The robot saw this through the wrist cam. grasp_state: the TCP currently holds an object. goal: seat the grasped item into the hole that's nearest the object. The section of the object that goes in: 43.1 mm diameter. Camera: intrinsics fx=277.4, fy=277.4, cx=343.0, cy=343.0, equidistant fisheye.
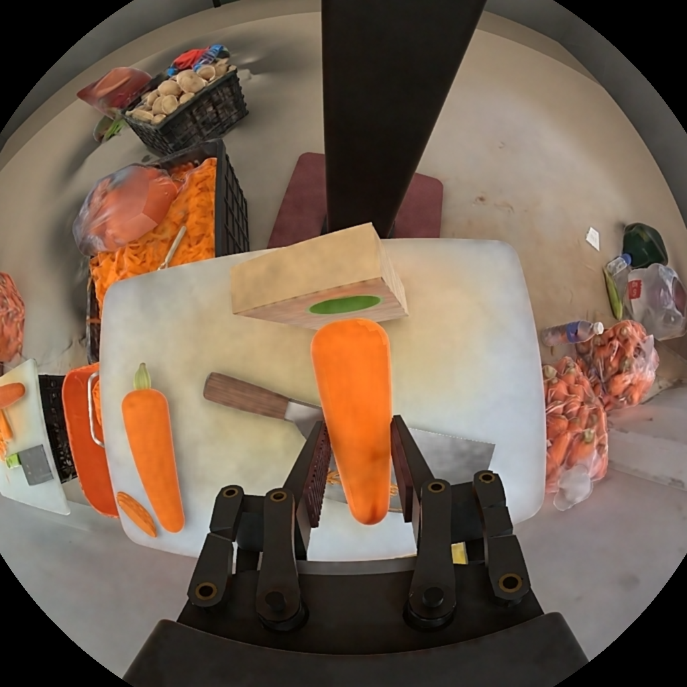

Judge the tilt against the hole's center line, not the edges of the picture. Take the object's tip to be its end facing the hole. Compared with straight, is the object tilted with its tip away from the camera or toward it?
It's tilted with its tip toward the camera.

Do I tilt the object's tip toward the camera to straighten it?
No.

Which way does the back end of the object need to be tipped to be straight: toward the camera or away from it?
The back end needs to be tipped toward the camera.
